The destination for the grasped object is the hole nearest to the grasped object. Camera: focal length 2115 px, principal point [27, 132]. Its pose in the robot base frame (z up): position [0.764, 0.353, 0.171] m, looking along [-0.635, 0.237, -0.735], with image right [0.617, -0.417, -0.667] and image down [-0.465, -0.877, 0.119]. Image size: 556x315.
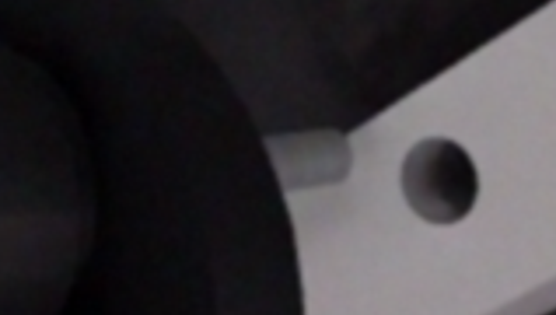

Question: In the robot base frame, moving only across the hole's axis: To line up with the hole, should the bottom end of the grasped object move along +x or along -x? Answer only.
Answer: +x
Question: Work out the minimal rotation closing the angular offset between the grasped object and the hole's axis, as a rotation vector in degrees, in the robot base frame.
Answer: [5, 6, 0]
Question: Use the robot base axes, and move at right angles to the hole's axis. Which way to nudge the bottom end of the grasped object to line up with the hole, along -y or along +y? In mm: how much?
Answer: -y, 5.6 mm
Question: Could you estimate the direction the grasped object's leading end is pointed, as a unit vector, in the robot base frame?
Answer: [0.10, -0.09, -0.99]
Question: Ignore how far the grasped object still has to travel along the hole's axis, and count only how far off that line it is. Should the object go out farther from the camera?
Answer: No
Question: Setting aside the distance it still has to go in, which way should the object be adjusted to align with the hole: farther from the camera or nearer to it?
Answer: Nearer
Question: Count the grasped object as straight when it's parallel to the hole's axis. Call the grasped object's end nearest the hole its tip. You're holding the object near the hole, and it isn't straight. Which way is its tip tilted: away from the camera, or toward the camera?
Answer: toward
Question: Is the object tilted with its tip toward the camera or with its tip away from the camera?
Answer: It's tilted 7° with its tip toward the camera.
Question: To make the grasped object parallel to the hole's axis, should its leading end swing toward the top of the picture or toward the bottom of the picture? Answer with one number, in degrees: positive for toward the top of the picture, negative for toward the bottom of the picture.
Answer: 3
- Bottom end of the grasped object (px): [338, 155]
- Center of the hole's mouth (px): [438, 181]
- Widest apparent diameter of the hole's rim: 90 px
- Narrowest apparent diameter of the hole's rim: 76 px
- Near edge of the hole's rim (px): [476, 172]
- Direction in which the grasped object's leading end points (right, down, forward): [0.76, -0.09, 0.64]
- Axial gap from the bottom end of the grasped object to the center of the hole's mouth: 2.0 mm
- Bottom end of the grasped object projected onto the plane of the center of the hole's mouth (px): [352, 152]
